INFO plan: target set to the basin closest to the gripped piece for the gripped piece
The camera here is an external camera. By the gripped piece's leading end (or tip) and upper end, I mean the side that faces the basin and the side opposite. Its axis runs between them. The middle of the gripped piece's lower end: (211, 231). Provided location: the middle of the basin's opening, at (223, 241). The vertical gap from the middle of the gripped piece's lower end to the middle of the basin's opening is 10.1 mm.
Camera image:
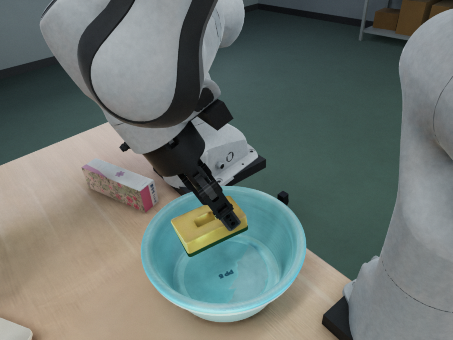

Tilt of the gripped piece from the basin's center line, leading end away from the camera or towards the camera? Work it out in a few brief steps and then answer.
If it were straight, the gripped piece would be seen about 44° from end-on
It's seen about 50° from end-on
Its upper end leans 50 - 44 = 6° away from the camera, so its leading end points towards the camera
Answer: Towards

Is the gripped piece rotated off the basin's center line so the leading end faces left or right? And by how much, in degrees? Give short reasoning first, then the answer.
Leading end at (211, 231)
20 mm back along its center line: (209, 221)
If it were straight, that would be at (210, 222)
The difference has a component of 1.7 px left
At about 0.67 px/mm, that's 1.7 / 0.67 = 2.5 mm
Its upper end leans asin(2.5 / 20) = 7° that way, so its leading end points right
Answer: Right, 7 deg

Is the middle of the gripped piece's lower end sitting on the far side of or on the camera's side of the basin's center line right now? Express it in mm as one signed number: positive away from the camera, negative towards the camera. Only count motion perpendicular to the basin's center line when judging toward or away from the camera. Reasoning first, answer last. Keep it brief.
Leading end at (211, 231), basin at (223, 241)
Gap along the axis ≈ 10.1 mm
Pushed straight in, it lands at (212, 236)
Its miss has a component of 6.2 px away from the camera
Scale that way ≈ 0.49 px/mm
Offset = 6.2 / 0.49 = 12.7 mm
Answer: +12.7

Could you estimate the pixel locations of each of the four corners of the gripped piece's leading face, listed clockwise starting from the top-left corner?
(175, 233), (231, 208), (249, 229), (189, 258)

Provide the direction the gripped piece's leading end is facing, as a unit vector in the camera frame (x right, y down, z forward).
[0.19, 0.84, 0.51]
